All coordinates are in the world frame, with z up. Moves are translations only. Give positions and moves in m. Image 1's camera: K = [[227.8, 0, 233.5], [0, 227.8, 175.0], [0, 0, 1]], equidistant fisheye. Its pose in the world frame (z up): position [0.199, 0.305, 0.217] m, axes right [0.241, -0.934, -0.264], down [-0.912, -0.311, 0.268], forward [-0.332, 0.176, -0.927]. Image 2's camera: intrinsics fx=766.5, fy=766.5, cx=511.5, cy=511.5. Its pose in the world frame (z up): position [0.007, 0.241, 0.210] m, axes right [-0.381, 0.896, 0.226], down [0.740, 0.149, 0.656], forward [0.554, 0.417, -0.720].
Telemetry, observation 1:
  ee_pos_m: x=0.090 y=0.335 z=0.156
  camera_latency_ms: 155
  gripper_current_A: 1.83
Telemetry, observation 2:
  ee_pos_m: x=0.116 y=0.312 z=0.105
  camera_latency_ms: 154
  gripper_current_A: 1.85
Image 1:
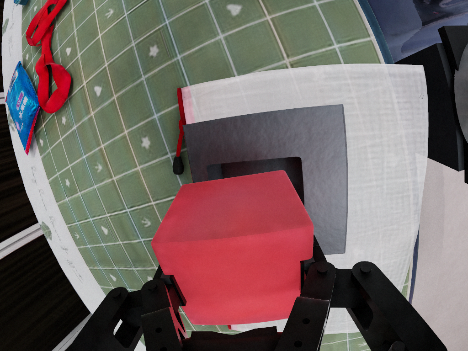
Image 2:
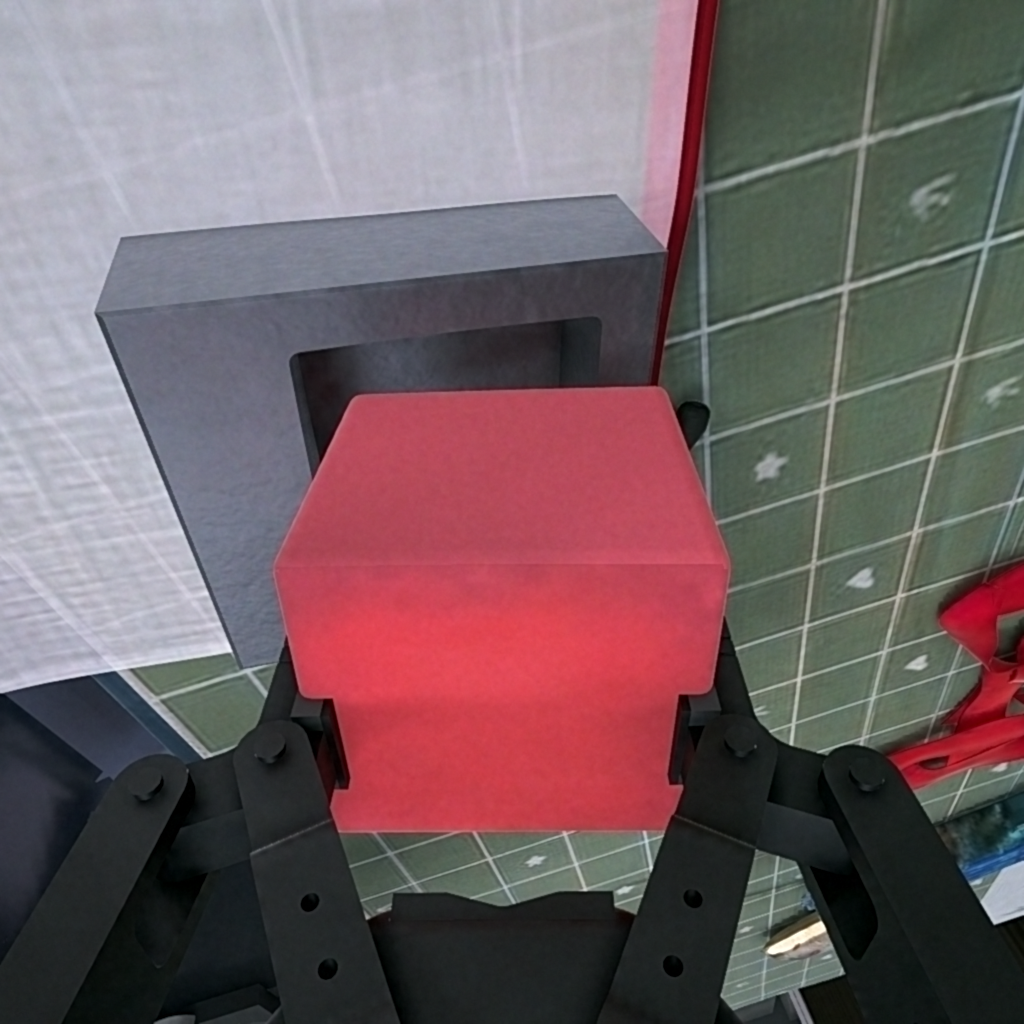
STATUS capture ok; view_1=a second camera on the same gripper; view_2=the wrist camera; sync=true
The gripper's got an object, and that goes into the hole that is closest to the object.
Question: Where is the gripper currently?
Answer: x=0.116 y=0.312 z=0.105
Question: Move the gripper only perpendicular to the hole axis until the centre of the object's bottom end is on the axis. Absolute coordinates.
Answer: x=0.120 y=0.304 z=0.105
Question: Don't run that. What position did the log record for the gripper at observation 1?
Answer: x=0.090 y=0.335 z=0.156
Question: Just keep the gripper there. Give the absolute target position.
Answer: x=0.116 y=0.312 z=0.105
